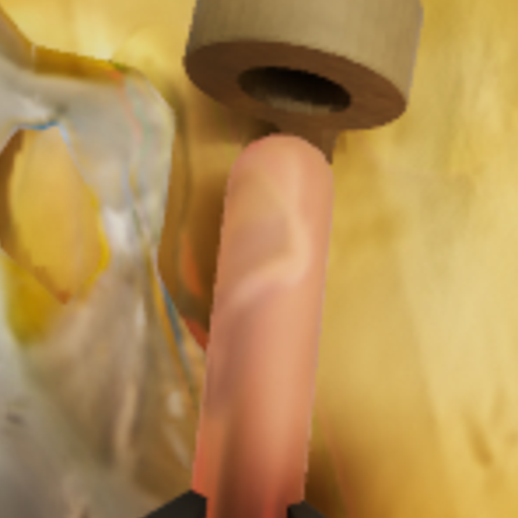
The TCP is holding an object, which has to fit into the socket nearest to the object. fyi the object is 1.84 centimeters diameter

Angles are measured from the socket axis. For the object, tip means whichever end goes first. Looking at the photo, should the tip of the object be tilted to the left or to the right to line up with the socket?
To the right.
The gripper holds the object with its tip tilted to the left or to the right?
The tip is tilted to the left.
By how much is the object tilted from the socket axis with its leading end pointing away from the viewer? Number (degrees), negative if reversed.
-1
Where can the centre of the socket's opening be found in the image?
(294, 92)
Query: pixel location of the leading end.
(287, 135)
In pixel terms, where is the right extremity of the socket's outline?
(352, 103)
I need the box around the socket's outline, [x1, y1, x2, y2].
[237, 66, 351, 113]
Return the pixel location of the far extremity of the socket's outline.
(290, 111)
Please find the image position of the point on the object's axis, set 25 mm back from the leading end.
(271, 276)
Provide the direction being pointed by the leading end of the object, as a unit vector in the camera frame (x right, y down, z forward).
[0.11, -0.99, 0.10]
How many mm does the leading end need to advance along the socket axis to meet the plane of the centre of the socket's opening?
6.9 mm
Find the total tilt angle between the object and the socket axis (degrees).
5
